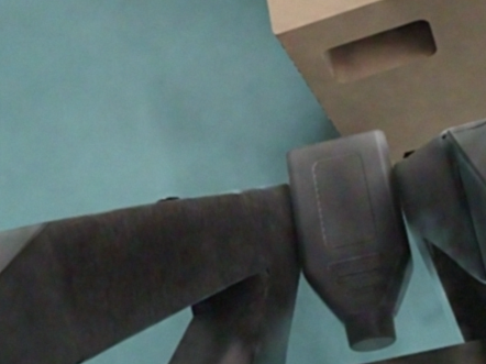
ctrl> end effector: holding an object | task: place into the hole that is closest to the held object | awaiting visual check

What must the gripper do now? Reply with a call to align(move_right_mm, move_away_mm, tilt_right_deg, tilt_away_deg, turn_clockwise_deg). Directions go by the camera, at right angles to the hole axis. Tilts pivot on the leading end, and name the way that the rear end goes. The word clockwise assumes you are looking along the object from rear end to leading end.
align(11.0, -4.6, 1, 4, -7)

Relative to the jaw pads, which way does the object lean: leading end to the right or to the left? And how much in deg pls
0.2° left

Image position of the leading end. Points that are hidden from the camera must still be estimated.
(337, 151)

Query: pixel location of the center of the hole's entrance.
(380, 53)

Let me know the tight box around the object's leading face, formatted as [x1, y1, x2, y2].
[282, 124, 389, 175]

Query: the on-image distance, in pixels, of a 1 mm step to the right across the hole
5.7

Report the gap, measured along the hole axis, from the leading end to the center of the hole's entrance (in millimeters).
15

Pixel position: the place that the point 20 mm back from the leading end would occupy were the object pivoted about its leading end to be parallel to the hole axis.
(359, 257)

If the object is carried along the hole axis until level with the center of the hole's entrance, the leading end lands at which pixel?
(323, 80)

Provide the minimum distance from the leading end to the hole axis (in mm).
12
